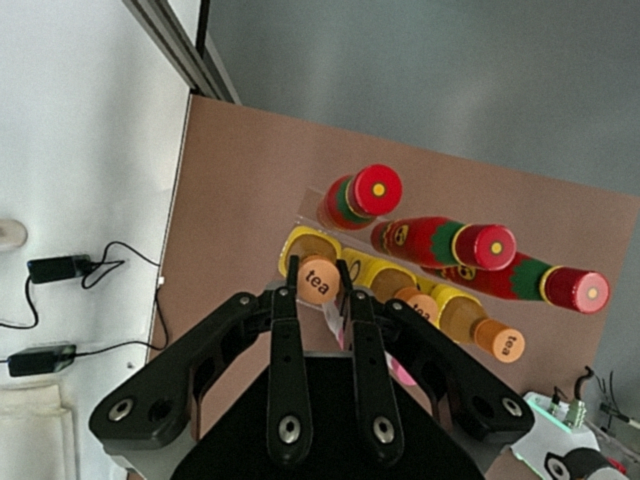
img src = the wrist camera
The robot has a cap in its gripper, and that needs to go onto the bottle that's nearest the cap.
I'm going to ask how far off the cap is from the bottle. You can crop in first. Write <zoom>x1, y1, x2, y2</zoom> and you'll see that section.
<zoom>260, 220, 360, 320</zoom>
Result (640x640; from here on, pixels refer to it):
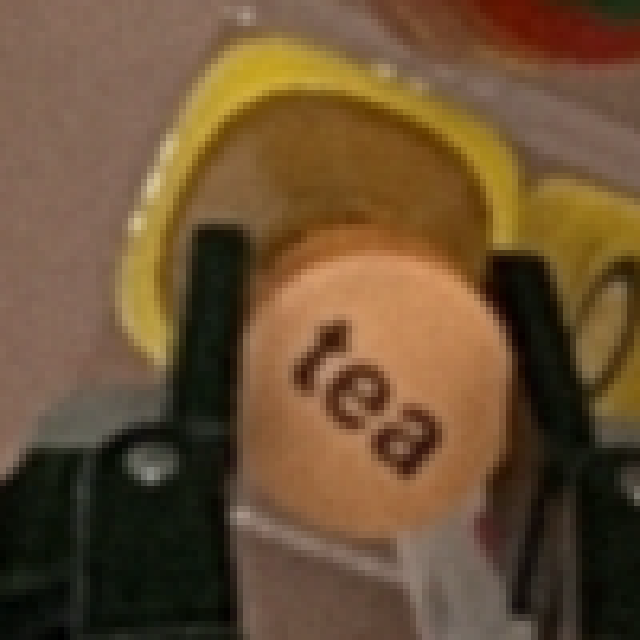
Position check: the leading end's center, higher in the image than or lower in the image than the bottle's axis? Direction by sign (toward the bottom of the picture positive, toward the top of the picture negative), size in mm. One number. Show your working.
Leading end at (361, 352), bottle at (347, 315)
Gap along the axis ≈ 2.5 mm
Pushed straight on, it lands at (359, 347)
Its miss has a component of 32.6 px toward the bottom of the picture
Scale that way ≈ 8.0 px/mm
Offset = 32.6 / 8.0 = 4.1 mm
Answer: 4.1
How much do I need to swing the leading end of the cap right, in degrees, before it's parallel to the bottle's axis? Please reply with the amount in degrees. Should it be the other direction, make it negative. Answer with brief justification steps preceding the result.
Leading end at (361, 352)
20 mm back along its center line: (374, 394)
If it were straight, that would be at (376, 396)
The difference has a component of 2.3 px left
At about 9.44 px/mm, that's 2.3 / 9.44 = 0.2 mm
Its rear end leans asin(0.2 / 20) = 1° that way, so its leading end points right
Answer: -1
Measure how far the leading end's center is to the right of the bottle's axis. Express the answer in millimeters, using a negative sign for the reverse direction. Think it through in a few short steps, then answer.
Leading end at (361, 352), bottle at (347, 315)
Gap along the axis ≈ 2.5 mm
Pushed straight on, it lands at (359, 347)
Its miss has a component of 11.9 px right
Scale that way ≈ 8.06 px/mm
Offset = 11.9 / 8.06 = 1.5 mm
Answer: 1.5
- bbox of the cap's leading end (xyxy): [232, 225, 487, 478]
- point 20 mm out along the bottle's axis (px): (360, 353)
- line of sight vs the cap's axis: 13°
